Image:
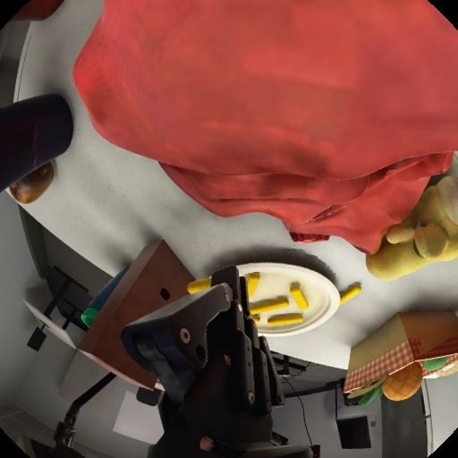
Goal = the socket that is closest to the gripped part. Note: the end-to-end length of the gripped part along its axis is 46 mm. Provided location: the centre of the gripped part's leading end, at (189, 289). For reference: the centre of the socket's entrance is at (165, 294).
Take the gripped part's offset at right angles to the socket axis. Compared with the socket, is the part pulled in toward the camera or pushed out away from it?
Pulled in
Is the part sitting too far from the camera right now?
No
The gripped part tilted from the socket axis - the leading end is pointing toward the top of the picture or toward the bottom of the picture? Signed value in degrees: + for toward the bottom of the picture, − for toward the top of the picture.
0.9
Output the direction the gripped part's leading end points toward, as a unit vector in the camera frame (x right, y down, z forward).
[-0.87, 0.31, 0.37]
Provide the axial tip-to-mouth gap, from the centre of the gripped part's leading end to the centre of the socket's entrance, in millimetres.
36.4 mm
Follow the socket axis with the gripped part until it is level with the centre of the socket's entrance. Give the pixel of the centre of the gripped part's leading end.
(162, 294)
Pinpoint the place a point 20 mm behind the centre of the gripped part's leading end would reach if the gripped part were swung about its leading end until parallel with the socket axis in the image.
(208, 286)
